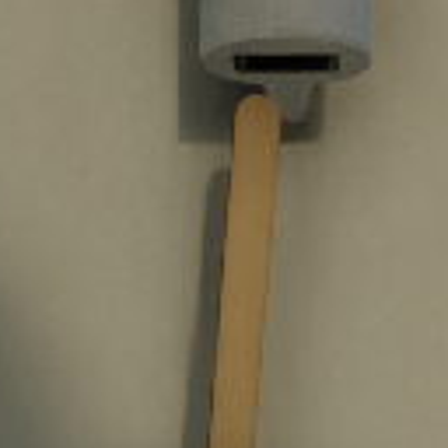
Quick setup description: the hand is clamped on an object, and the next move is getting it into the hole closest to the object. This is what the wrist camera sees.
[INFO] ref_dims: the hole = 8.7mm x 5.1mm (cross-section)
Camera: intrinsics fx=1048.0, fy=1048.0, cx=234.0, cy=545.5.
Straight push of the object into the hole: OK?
No. Tilt the object's tail end 4° to the right and 4° further from the camera, pivoting on its leading end. Roll it 15° anticlockwise, as seen from its tail end. Shift the object 3 mm to the right. Then slide it straight in.
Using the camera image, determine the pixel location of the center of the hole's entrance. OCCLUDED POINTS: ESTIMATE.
(286, 63)
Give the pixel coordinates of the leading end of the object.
(259, 96)
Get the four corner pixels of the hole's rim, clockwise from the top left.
(241, 56), (330, 55), (329, 70), (244, 70)
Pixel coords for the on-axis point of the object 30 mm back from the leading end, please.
(234, 395)
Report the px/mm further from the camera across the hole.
2.9
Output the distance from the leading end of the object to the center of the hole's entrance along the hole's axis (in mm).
3 mm
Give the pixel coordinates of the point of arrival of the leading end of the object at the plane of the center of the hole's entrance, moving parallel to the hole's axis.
(259, 64)
